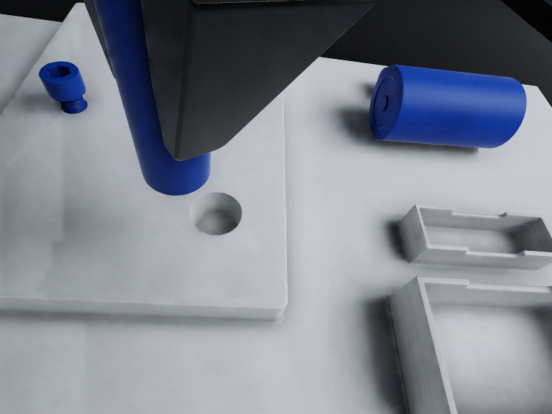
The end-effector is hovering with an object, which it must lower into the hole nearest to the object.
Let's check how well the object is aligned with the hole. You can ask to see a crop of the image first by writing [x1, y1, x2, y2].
[110, 100, 310, 300]
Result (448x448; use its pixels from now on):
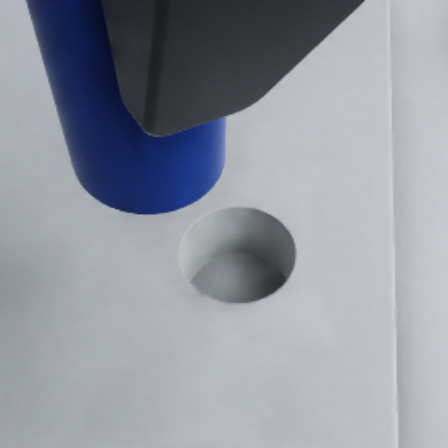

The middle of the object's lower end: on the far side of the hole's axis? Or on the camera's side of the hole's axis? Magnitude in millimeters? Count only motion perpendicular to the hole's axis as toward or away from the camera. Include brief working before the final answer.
Leading end at (150, 154), hole at (238, 252)
Gap along the axis ≈ 29.9 mm
Pushed straight in, it lands at (173, 289)
Its miss has a component of 30.9 px towards the camera
Scale that way ≈ 5.9 px/mm
Offset = 30.9 / 5.9 = 5.2 mm
So: Camera's side, 5.2 mm
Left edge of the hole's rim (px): (179, 257)
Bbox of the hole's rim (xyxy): [180, 206, 295, 302]
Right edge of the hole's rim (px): (295, 247)
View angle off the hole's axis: 32°
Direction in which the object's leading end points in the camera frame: [-0.18, 0.50, 0.85]
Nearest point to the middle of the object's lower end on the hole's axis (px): (236, 114)
